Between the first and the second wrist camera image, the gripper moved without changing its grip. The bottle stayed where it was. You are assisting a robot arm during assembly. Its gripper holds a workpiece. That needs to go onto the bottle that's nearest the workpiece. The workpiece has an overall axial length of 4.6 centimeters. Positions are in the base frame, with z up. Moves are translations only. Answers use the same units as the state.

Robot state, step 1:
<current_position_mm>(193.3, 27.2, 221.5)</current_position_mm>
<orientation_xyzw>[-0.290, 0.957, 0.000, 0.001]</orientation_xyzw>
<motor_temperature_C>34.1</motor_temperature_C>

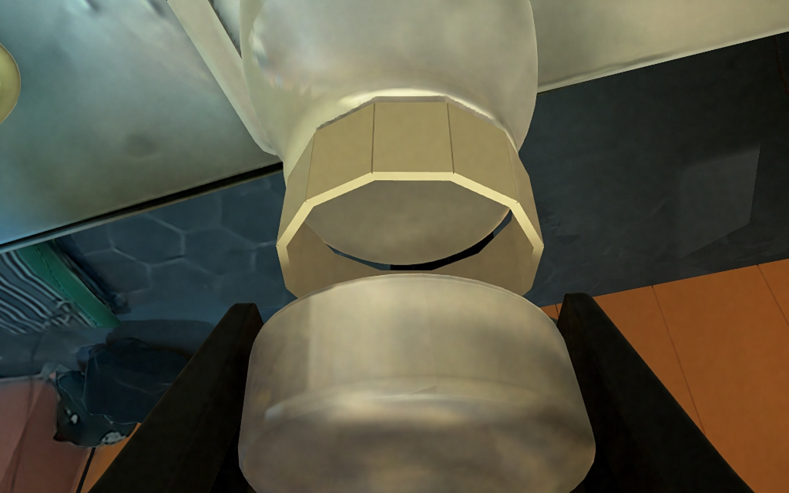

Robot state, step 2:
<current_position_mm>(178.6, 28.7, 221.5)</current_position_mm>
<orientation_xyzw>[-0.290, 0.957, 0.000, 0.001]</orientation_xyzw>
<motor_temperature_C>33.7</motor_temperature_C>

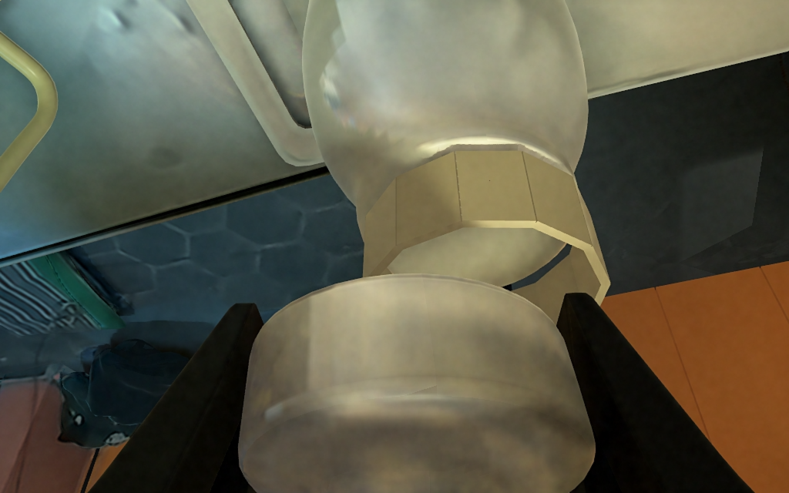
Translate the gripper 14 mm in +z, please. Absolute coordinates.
(178.6, 28.7, 235.5)
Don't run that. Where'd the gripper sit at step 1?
(193.3, 27.2, 221.5)
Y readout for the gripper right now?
28.7
